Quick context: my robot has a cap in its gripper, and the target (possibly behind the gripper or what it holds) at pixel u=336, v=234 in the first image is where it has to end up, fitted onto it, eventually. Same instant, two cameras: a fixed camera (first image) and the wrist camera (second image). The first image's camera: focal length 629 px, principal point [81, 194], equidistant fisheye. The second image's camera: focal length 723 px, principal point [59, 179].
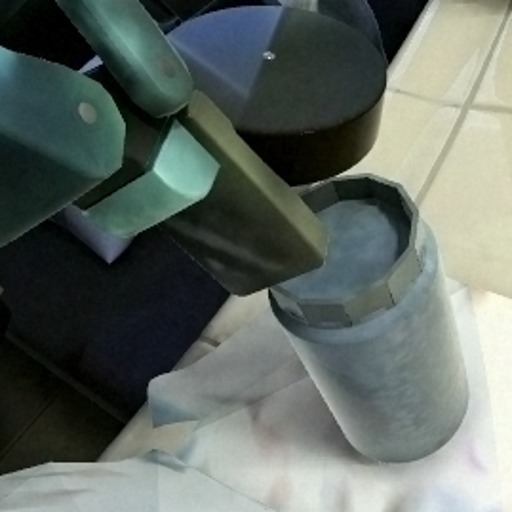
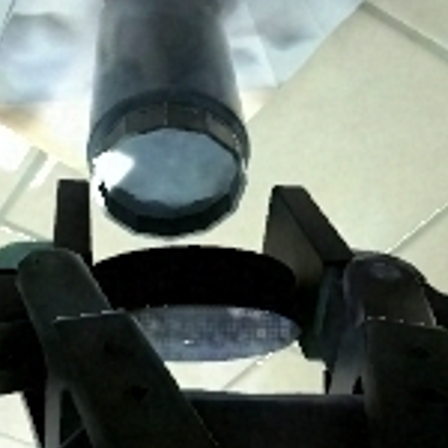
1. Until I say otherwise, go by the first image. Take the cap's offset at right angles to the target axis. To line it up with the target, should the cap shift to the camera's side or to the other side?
the camera's side

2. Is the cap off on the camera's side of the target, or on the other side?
the other side

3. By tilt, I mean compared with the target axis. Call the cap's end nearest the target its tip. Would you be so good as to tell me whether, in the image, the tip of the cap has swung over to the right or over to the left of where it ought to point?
It has swung 23.4° over to the left.

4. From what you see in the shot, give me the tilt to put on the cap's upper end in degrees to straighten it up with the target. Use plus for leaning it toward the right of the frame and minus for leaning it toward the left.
-23.4°

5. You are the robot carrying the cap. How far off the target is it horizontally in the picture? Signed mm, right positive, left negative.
-2.0 mm

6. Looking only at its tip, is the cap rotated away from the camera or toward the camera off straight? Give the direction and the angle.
Away from the camera, 7.0°

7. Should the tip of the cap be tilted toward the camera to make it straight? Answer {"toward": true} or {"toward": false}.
{"toward": true}

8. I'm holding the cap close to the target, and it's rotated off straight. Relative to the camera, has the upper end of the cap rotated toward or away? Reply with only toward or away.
toward
